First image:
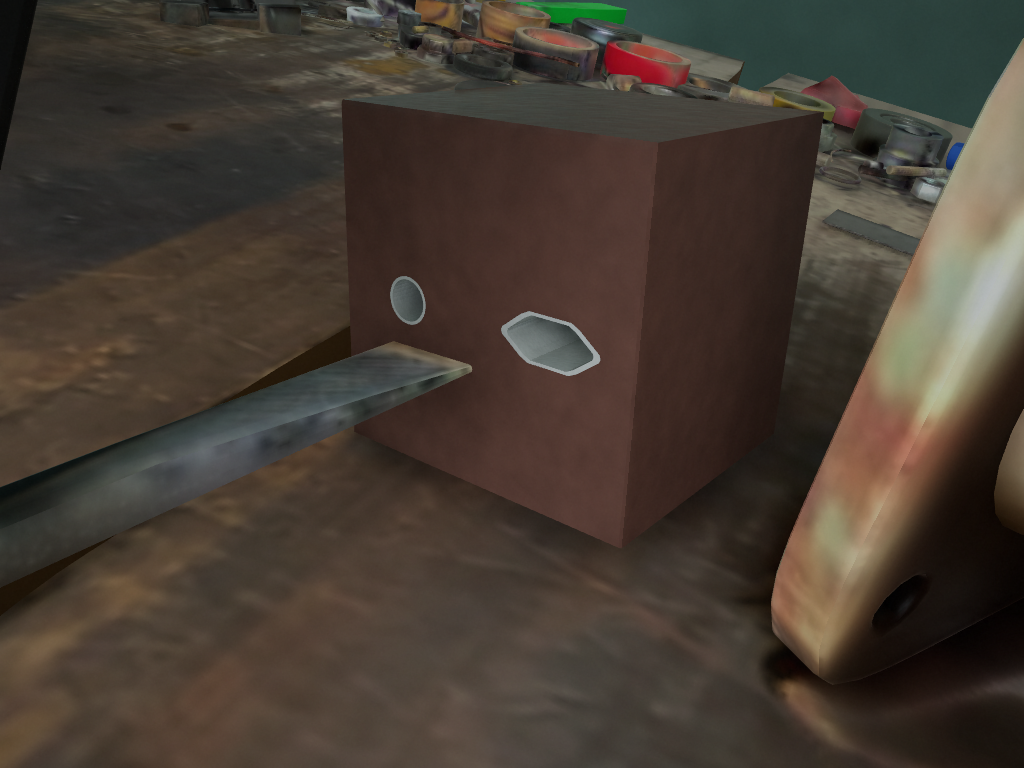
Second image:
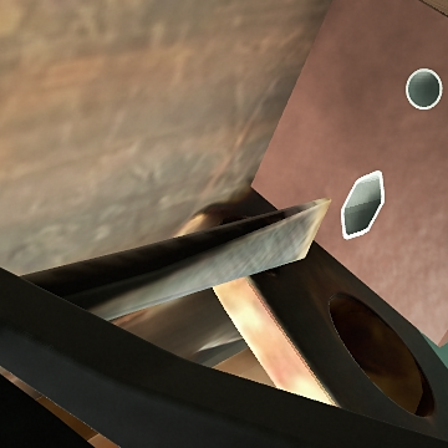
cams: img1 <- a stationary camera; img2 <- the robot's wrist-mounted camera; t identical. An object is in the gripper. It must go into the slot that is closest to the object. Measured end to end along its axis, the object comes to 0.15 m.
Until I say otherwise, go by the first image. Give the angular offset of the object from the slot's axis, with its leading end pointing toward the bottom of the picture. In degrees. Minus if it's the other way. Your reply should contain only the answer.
-1
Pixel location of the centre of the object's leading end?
(430, 356)
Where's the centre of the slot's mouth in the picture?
(548, 343)
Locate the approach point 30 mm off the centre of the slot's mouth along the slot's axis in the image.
(427, 394)
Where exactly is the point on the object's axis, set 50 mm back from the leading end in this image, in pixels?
(124, 484)
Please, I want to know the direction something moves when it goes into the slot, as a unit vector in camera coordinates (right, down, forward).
[0.63, -0.28, 0.72]
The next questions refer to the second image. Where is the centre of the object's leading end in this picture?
(316, 228)
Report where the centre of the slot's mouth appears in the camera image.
(362, 205)
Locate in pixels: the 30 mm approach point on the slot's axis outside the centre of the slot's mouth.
(289, 225)
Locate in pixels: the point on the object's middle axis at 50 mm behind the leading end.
(128, 281)
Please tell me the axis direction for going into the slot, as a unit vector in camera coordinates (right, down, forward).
[0.58, -0.11, 0.81]
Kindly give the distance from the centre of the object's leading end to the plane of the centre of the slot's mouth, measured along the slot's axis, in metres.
0.0269 m
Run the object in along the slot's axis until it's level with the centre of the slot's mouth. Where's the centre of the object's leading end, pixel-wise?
(379, 209)
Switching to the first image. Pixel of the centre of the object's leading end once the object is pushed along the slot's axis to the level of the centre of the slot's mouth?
(540, 314)
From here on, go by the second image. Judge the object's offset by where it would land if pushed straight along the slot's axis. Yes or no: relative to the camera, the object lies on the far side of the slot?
No
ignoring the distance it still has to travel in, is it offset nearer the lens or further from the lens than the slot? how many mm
nearer the lens, 4.7 mm
